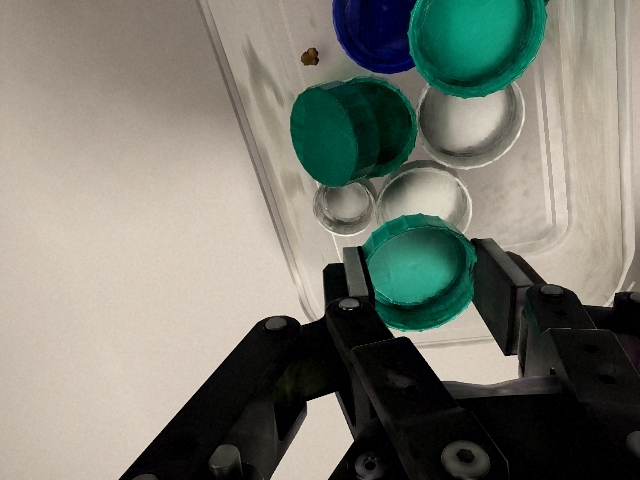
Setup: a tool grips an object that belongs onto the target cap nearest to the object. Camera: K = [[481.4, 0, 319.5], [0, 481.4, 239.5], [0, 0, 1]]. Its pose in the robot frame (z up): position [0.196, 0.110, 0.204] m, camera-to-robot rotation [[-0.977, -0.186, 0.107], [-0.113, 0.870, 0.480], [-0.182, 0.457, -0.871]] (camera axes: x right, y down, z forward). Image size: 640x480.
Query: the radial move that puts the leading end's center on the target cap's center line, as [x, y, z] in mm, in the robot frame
[-3.2, -2.7, 0.0]

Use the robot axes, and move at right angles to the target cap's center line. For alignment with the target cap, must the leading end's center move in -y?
Yes

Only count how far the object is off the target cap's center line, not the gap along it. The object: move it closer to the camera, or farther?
Closer

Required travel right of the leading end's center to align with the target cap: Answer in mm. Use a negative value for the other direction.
3.7

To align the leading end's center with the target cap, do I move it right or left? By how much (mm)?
3.7 mm right

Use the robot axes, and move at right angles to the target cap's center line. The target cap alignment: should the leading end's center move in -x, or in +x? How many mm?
3.2 mm -x

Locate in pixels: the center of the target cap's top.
(423, 212)

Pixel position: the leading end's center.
(412, 263)

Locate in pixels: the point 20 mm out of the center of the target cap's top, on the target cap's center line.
(423, 233)

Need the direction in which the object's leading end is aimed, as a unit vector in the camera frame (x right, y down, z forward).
[-0.02, -0.45, 0.89]

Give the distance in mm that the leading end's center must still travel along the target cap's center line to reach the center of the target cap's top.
39.7 mm

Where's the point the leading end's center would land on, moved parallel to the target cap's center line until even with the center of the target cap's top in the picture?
(413, 216)
